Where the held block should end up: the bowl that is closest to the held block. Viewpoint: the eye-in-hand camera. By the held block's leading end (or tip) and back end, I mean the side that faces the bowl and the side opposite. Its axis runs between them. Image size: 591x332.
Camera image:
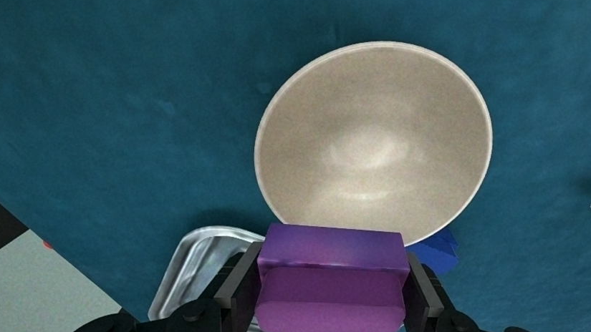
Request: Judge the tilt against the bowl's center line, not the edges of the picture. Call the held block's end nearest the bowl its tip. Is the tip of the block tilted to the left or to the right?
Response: The tip is tilted to the right.
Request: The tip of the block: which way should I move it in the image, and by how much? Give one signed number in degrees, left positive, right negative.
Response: 4°
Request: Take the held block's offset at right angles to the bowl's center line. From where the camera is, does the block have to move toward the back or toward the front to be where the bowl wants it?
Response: front
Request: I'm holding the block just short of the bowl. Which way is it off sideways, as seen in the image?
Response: Left.
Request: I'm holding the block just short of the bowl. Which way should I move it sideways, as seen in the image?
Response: Right.
